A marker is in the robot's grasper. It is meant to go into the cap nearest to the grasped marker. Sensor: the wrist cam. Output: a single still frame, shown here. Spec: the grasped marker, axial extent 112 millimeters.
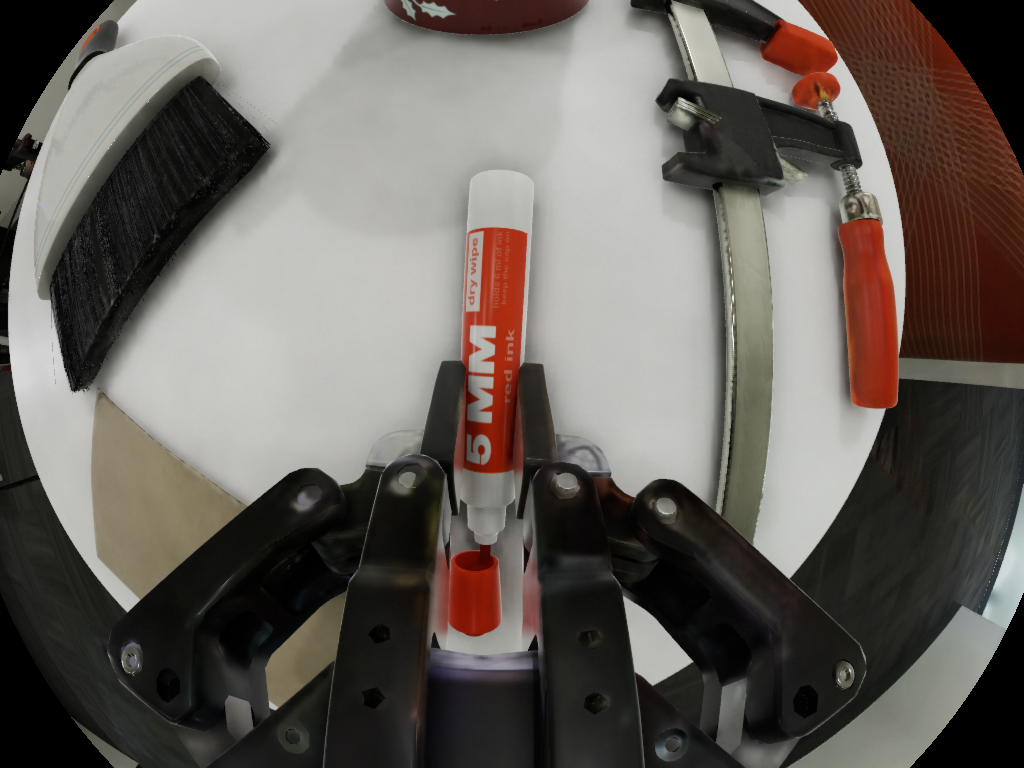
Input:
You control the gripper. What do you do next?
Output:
Tilt the marker's tail end 2° away from the viewer, pivoting on its leading end. Move the marker 3 mm to the left and 2 mm toward the viewer. Then push it straight in.
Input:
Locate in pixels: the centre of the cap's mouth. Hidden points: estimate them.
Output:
[474, 560]
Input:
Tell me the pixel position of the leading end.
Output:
[485, 556]
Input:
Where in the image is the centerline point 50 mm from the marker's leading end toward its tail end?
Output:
[490, 397]
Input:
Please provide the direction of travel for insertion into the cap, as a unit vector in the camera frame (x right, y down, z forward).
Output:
[-0.04, 1.00, 0.08]
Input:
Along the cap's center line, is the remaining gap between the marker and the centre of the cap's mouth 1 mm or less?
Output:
Yes
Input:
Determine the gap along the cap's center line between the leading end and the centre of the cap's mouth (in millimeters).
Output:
1 mm
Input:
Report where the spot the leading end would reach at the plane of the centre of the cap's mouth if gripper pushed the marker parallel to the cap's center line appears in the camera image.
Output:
[485, 557]
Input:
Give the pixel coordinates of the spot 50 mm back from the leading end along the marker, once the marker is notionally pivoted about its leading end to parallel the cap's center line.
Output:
[490, 396]
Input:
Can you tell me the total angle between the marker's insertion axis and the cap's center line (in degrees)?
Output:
2°
